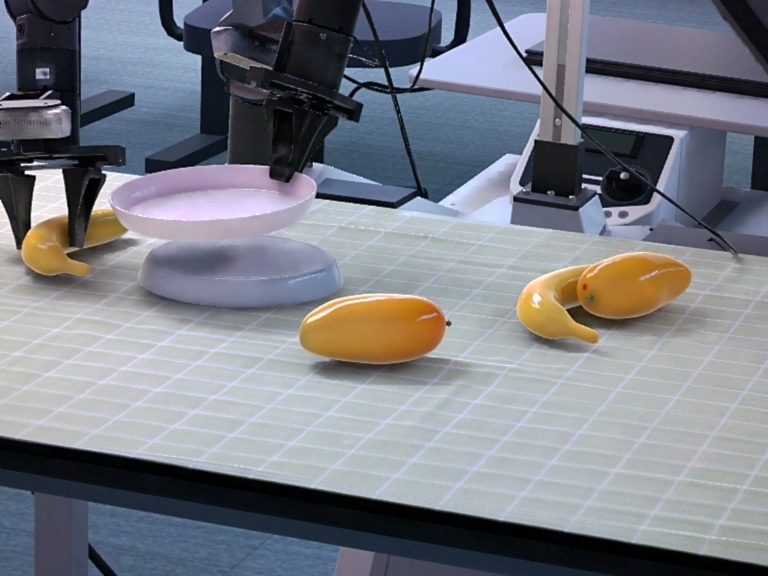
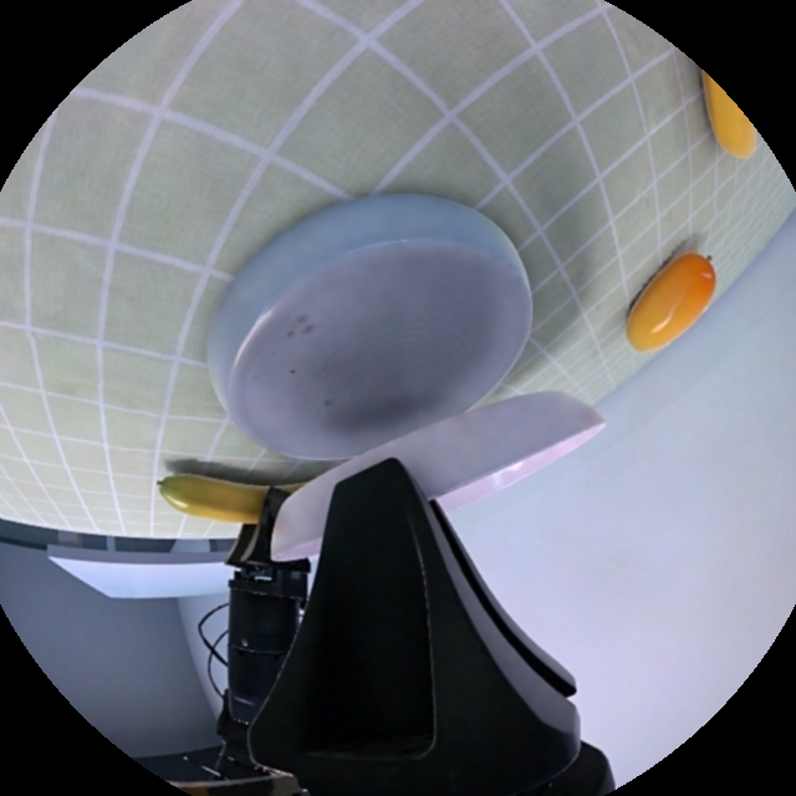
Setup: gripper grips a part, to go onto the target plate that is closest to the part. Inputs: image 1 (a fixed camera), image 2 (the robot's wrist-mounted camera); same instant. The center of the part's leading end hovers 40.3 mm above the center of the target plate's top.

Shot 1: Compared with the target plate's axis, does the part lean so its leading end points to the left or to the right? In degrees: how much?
4.2° right
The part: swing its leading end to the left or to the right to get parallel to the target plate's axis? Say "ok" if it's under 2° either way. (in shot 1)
left
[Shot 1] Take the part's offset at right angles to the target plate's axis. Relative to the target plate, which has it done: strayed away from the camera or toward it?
toward
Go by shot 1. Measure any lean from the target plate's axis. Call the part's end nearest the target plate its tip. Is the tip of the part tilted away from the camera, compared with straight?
Yes
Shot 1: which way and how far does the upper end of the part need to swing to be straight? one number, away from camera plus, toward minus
+1.7°
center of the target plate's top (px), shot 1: [241, 255]
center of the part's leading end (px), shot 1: [214, 215]
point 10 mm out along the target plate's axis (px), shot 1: [241, 244]
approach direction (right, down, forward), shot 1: [-0.03, 0.96, 0.27]
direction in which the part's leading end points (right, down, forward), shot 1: [0.04, 0.95, 0.30]
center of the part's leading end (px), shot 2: [431, 471]
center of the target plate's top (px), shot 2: [395, 388]
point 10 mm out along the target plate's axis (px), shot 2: [401, 404]
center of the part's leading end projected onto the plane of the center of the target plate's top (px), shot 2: [405, 411]
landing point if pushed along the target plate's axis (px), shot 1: [213, 259]
